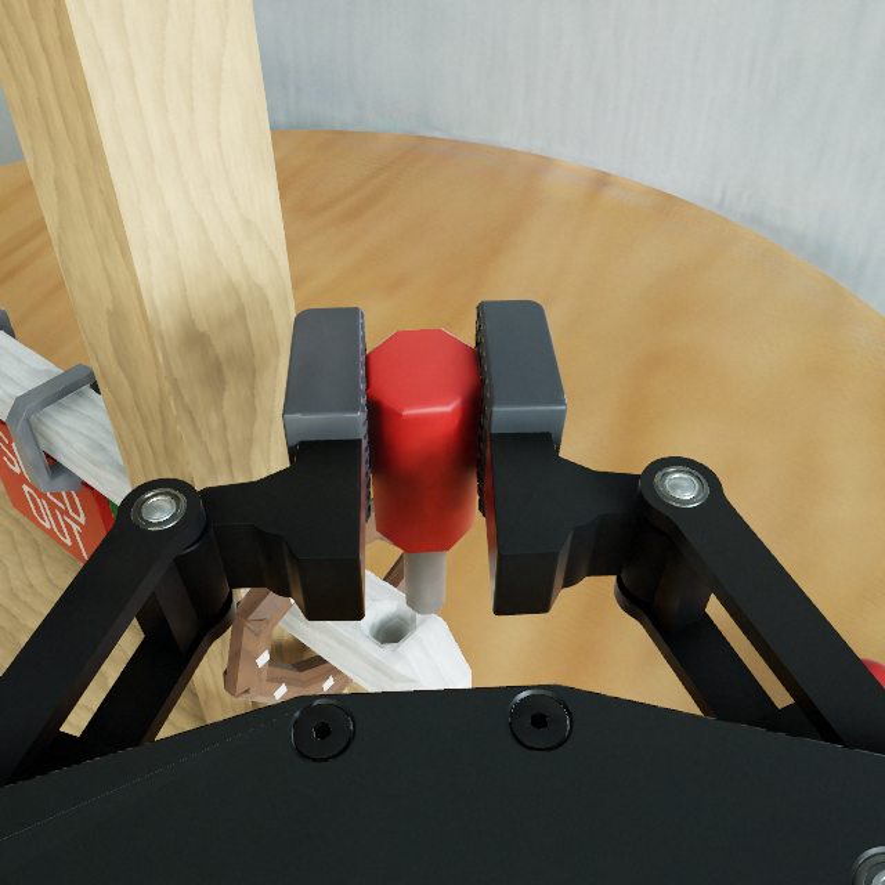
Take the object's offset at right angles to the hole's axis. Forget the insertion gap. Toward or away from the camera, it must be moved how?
Away from the camera
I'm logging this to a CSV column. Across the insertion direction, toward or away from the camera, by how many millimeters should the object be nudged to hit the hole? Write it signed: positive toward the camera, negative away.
-8.0
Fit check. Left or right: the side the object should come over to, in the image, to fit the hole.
Left
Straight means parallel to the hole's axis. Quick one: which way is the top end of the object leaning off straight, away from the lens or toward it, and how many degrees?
Toward the lens, 11°
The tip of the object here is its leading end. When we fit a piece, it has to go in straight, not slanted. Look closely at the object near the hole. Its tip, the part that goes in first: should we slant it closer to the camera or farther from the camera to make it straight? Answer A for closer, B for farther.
A
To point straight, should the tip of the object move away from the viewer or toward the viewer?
toward
